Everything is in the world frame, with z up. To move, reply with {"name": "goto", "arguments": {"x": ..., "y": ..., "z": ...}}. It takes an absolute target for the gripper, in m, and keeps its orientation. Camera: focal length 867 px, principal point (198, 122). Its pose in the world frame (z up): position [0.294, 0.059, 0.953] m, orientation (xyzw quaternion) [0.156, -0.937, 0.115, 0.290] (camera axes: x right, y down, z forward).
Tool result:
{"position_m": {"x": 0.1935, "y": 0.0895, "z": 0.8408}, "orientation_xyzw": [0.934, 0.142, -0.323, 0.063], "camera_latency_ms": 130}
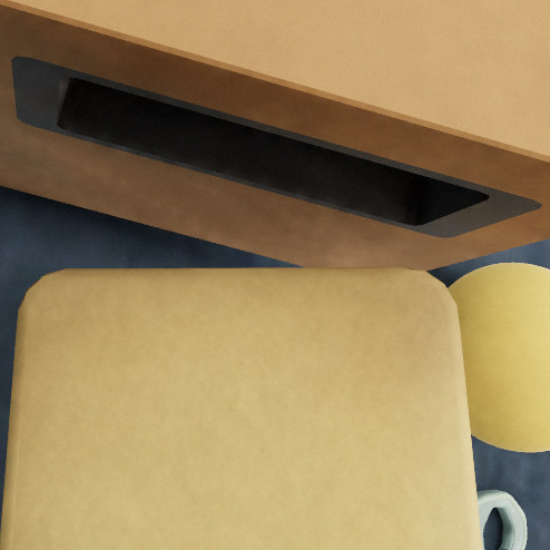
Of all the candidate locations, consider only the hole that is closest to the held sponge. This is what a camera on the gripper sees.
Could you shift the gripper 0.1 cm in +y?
{"name": "goto", "arguments": {"x": 0.1935, "y": 0.0905, "z": 0.8408}}
